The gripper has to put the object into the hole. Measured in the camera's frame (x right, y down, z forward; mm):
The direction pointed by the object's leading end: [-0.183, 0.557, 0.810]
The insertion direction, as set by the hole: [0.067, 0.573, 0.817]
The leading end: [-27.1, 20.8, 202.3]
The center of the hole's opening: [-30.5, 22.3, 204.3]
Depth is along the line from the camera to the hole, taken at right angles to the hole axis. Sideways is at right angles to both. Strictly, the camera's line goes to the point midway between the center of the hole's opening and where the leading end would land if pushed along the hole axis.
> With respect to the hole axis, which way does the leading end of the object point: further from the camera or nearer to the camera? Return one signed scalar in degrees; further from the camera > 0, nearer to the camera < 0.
6.1

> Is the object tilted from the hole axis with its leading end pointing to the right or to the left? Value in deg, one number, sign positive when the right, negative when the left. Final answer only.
-13.1

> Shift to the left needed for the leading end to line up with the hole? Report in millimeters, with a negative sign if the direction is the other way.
3.3
